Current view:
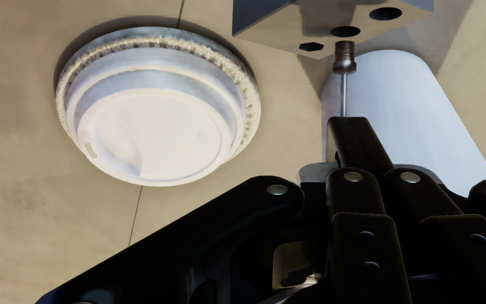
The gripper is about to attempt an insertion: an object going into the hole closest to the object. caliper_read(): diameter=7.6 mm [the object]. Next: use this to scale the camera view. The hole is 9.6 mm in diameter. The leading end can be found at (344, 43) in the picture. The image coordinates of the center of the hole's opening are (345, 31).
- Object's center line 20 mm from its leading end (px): (343, 104)
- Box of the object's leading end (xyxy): [334, 40, 355, 46]
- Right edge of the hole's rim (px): (360, 31)
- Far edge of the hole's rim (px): (345, 37)
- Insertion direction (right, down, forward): [0.03, -0.99, 0.16]
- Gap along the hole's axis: 0.0040 m
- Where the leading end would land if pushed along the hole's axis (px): (344, 31)
